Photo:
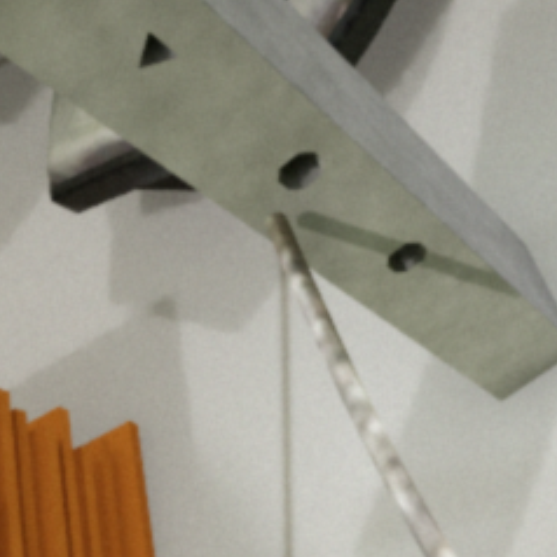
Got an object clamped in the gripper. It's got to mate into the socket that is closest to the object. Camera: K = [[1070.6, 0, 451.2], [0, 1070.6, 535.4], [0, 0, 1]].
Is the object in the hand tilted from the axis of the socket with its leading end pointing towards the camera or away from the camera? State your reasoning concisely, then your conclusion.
If it were straight, the object would be seen about 47° from end-on
It's seen about 45° from end-on
Its tail end leans 47 - 45 = 2° towards the camera, so its leading end points away from the camera
Answer: Away

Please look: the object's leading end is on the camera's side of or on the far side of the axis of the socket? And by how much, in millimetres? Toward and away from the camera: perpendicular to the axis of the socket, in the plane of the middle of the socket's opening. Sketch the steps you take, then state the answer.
Leading end at x=274, y=220, socket at x=301, y=171
Gap along the axis ≈ 3.0 mm
Pushed straight in, it lands at x=269, y=207
Its miss has a component of 20.9 px away from the camera
Scale that way ≈ 4.48 px/mm
Offset = 20.9 / 4.48 = 4.7 mm
Answer: 4.7 mm to the far side

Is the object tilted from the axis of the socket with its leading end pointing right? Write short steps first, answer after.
Leading end at x=274, y=220
50 mm back along its center line: x=399, y=448
If it were straight, that would be at x=374, y=467
The difference has a component of 30.7 px right
At about 6.9 px/mm, that's 30.7 / 6.9 = 4.4 mm
Its tail end leans asin(4.4 / 50) = 5° that way, so its leading end points left
Answer: No
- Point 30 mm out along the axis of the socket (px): x=361, y=311
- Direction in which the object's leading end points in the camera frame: [-0.43, -0.79, 0.44]
